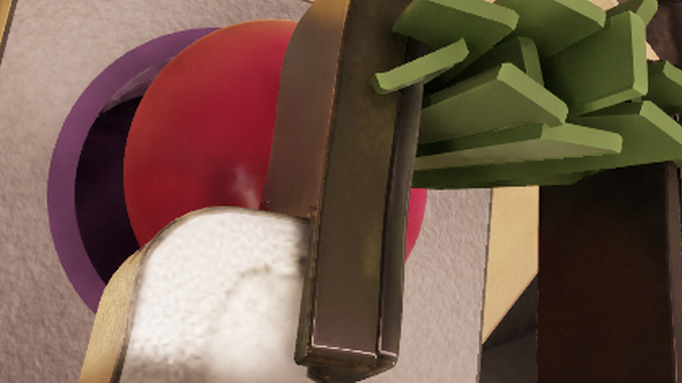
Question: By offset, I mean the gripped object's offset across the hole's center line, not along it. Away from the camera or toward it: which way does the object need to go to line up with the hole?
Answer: toward
